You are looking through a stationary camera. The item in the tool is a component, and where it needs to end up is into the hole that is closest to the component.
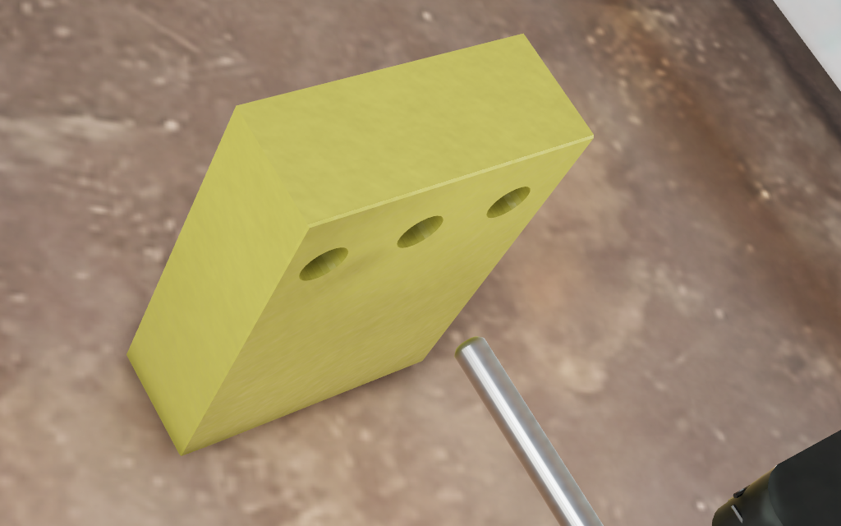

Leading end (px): [466, 343]
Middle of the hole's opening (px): [420, 231]
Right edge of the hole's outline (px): [443, 217]
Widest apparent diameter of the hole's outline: 54 px
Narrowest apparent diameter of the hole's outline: 18 px
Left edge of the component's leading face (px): [451, 353]
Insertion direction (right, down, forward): [-0.50, -0.81, 0.31]
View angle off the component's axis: 76.1°
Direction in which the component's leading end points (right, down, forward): [-0.51, -0.81, 0.30]
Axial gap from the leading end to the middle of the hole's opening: 27 mm
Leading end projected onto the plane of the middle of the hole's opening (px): [402, 240]
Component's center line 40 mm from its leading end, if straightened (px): [569, 508]
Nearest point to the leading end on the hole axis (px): [484, 334]

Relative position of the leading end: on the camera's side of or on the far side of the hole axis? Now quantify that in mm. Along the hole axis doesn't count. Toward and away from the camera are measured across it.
Camera's side, 2 mm

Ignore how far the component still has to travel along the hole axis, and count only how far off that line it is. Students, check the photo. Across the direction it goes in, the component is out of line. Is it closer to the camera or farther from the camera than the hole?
Closer
